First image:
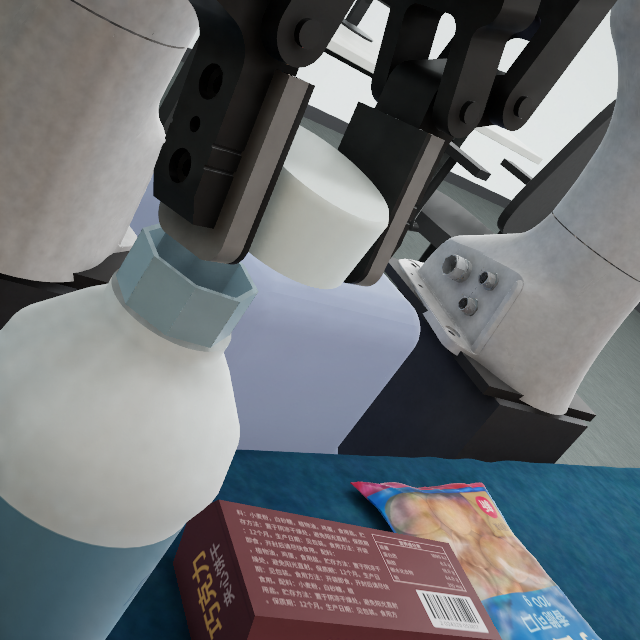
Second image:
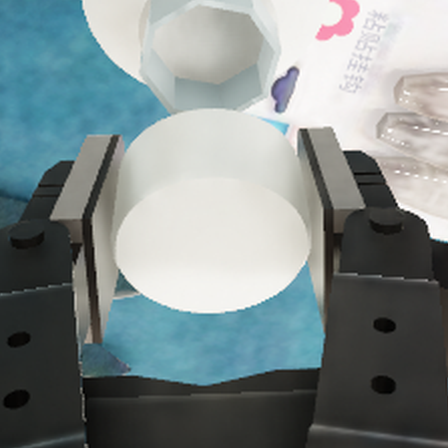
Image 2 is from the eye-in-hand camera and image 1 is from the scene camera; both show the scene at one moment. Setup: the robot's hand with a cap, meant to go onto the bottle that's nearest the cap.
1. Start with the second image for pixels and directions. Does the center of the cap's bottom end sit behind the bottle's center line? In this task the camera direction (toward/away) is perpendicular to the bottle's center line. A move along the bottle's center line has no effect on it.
Yes
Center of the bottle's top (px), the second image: (209, 63)
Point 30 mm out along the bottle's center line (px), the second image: (214, 146)
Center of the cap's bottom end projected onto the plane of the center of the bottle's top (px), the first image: (230, 301)
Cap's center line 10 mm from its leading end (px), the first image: (303, 194)
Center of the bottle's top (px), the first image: (201, 260)
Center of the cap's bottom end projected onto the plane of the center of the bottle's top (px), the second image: (208, 124)
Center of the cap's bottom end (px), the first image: (276, 230)
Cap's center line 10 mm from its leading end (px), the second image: (211, 219)
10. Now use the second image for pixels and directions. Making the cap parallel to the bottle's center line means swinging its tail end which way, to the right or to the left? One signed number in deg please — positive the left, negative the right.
-0.5
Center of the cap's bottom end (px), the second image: (210, 181)
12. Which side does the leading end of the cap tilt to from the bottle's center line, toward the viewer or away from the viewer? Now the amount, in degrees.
5.0° toward
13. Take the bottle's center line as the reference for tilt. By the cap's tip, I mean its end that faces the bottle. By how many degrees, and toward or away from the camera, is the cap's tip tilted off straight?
5.0 degrees, toward the camera.
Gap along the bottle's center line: 19.8 mm
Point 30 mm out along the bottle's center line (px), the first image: (267, 153)
